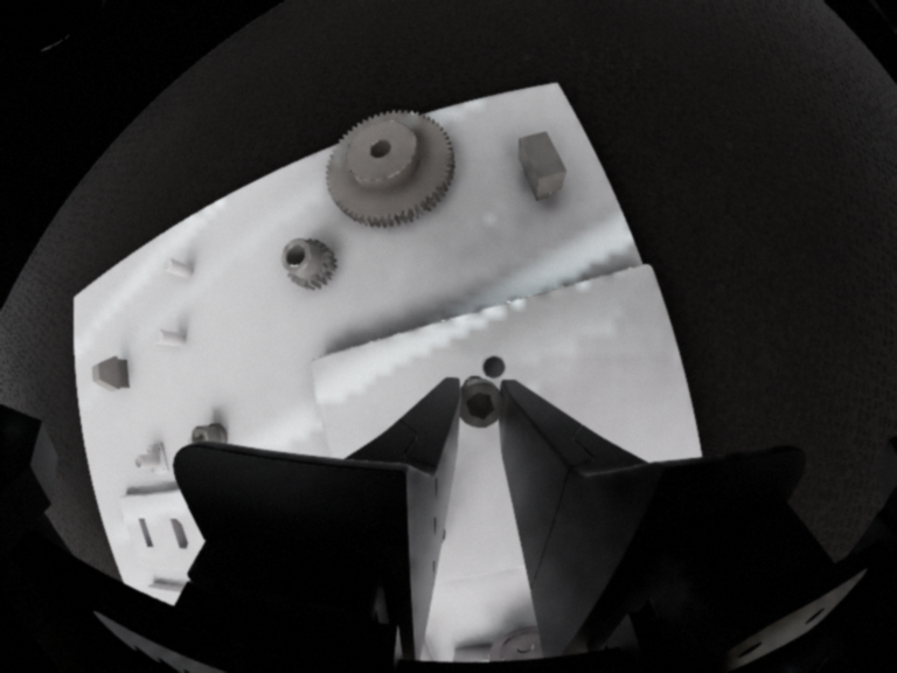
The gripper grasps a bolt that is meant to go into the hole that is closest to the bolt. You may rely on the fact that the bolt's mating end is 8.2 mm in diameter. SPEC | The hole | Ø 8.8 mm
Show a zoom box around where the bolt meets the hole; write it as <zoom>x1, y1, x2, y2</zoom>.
<zoom>430, 320, 550, 440</zoom>
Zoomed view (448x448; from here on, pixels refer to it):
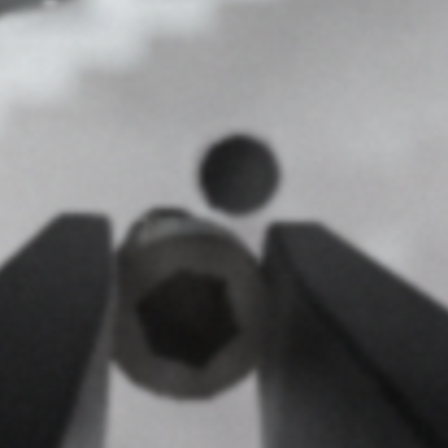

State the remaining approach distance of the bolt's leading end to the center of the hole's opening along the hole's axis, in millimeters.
Unclear when looking along the axis: about 10 to 26 mm. A look from the side would help.
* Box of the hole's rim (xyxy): [192, 126, 280, 214]

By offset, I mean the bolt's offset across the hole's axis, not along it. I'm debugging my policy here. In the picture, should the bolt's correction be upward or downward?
Upward
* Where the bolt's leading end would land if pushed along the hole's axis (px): (176, 247)
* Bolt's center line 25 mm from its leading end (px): (185, 308)
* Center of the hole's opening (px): (236, 170)
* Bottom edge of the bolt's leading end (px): (166, 294)

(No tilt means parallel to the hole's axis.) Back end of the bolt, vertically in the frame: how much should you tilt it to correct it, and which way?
9°, up

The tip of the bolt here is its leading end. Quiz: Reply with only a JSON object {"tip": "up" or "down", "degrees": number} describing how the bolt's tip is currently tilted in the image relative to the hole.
{"tip": "up", "degrees": 9}
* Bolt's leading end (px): (166, 250)
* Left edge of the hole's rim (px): (192, 170)

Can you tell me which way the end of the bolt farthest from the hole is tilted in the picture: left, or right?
Right

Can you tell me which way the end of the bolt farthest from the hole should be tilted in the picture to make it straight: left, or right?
Left
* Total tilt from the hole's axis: 12 degrees
